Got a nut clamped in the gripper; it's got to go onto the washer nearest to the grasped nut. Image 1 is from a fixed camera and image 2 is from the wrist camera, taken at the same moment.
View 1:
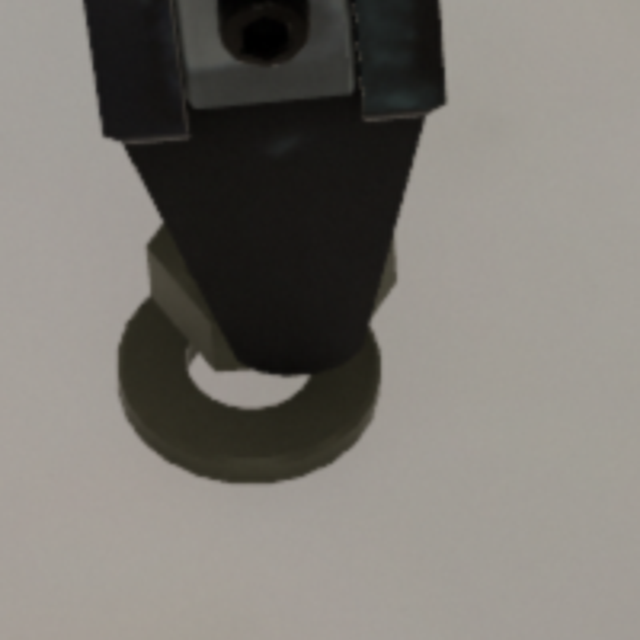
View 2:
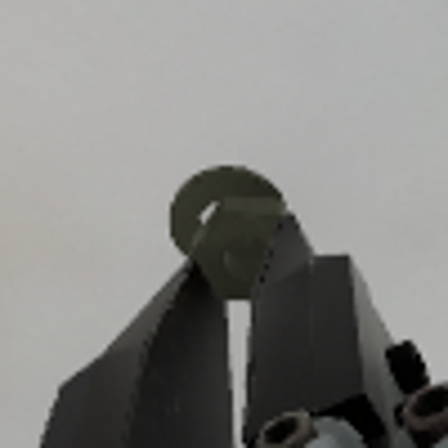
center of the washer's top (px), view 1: (249,358)
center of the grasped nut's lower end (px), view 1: (274,297)
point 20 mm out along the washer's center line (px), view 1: (257,156)
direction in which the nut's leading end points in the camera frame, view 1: [0.05, 0.65, 0.76]
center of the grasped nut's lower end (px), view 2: (249,238)
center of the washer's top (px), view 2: (228,225)
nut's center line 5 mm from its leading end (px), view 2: (248,255)
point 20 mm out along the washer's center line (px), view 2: (221,308)
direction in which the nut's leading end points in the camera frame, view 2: [-0.03, -0.38, 0.92]
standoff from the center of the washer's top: 0.30 cm
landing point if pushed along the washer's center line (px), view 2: (250,227)
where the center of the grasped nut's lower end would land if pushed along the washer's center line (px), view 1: (273,327)

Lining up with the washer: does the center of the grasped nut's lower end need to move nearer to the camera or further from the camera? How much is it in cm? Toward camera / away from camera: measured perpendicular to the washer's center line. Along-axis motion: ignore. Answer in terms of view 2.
nearer, 0.01 cm

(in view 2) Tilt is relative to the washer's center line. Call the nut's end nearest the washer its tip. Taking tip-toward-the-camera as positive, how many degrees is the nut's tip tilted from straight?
-5 degrees

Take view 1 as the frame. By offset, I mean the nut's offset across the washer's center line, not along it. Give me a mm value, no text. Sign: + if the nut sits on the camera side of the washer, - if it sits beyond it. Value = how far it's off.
-2.8

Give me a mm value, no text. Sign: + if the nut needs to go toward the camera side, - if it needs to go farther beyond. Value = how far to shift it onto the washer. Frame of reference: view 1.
2.8
